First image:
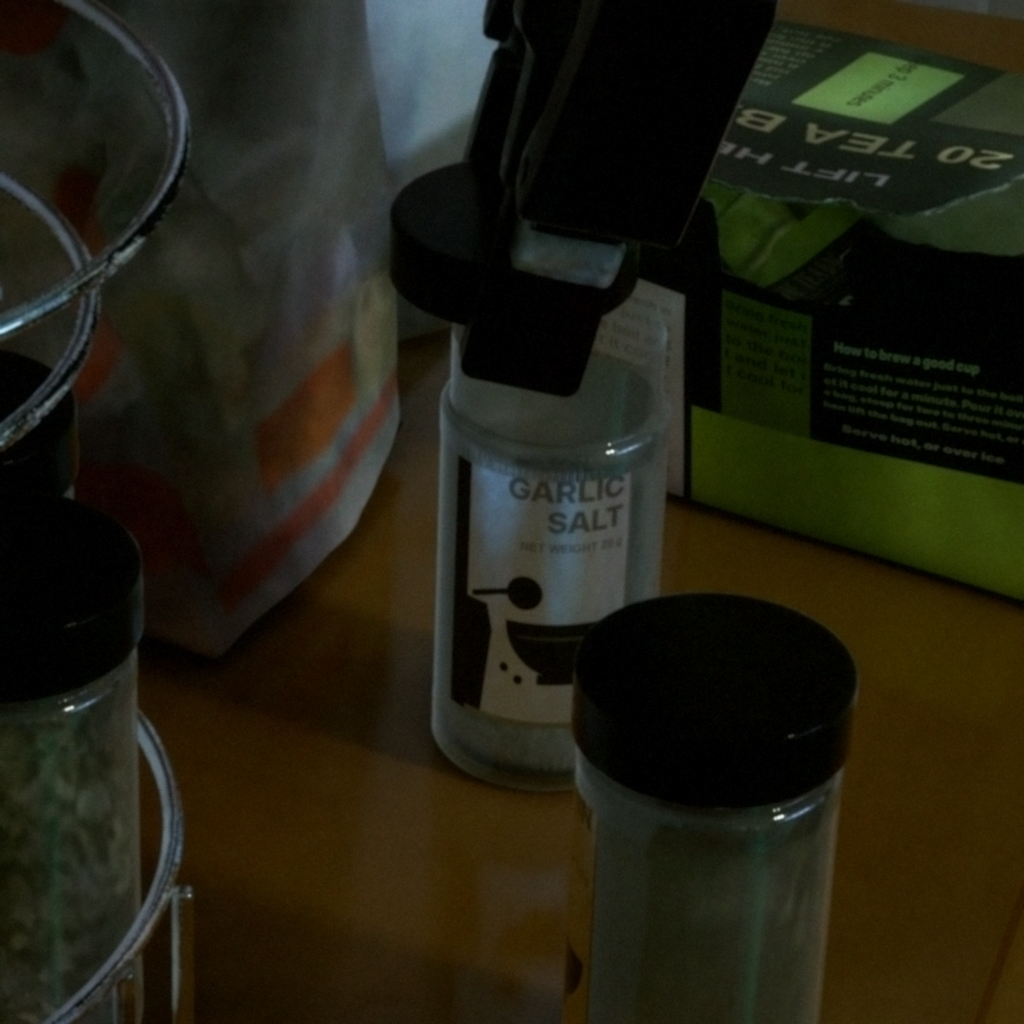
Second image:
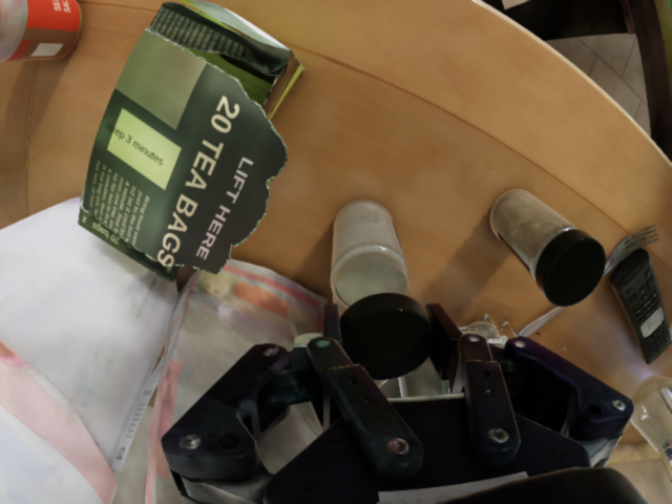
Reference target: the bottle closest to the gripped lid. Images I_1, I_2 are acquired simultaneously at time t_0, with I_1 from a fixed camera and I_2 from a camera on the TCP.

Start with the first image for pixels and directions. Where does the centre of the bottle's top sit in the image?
(556, 396)

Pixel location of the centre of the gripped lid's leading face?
(513, 272)

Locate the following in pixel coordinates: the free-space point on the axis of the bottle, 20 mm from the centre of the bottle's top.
(560, 300)

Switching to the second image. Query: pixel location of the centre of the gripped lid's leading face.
(383, 331)

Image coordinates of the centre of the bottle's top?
(370, 282)

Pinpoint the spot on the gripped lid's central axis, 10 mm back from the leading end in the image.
(386, 345)

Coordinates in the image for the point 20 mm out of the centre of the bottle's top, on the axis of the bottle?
(373, 305)

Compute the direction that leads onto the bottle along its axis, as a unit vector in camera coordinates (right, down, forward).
[0.02, -0.46, 0.89]

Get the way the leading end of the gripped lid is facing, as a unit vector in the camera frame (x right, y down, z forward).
[-0.01, -0.46, 0.89]

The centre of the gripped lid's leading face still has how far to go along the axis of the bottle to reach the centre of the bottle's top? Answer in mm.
28.3 mm

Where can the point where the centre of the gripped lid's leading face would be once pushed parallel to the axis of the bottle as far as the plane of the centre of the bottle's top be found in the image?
(378, 297)

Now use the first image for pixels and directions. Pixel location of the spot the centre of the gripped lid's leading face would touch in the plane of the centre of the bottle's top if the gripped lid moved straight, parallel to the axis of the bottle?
(507, 409)

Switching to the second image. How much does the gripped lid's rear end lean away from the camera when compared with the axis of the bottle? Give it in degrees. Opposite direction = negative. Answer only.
0

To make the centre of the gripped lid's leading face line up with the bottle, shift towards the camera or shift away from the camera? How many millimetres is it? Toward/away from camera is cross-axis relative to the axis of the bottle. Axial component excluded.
10.2 mm towards

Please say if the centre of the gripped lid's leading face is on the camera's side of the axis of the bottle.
no

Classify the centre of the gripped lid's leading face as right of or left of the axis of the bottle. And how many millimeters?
3.1 mm right
